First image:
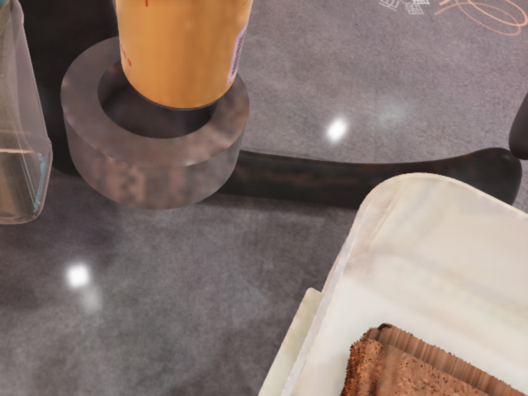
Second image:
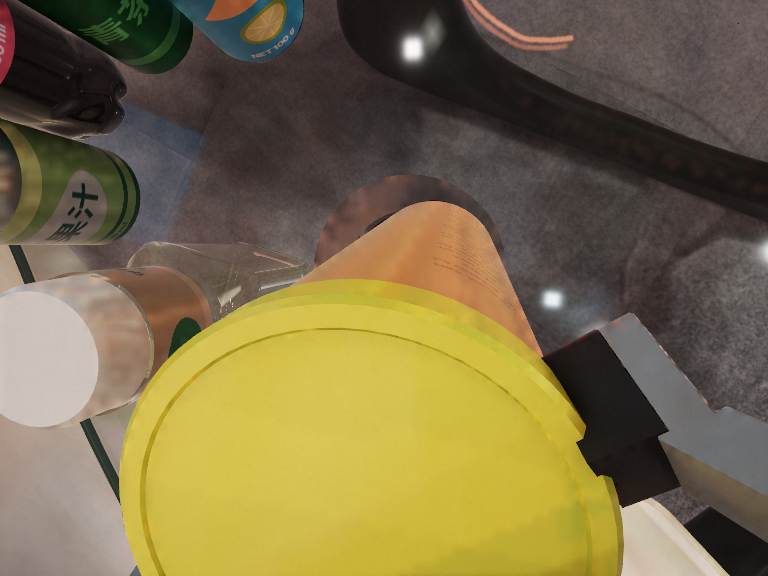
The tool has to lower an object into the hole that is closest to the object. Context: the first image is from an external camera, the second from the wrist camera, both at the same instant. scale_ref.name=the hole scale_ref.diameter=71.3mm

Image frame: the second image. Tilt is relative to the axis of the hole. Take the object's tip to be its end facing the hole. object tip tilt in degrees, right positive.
4.0

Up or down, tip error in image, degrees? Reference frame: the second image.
Up 8.8°

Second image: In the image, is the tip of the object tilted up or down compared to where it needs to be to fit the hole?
up

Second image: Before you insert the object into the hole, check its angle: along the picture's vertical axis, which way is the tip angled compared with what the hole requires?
Up

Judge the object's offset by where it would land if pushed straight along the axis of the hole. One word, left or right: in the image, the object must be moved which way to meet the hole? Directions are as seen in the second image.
left

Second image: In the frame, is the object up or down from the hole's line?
It's up from the line in the frame.

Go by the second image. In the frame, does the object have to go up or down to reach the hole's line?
It has to go down in the frame.

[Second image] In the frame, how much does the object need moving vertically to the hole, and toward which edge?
5.7 mm, toward the bottom edge
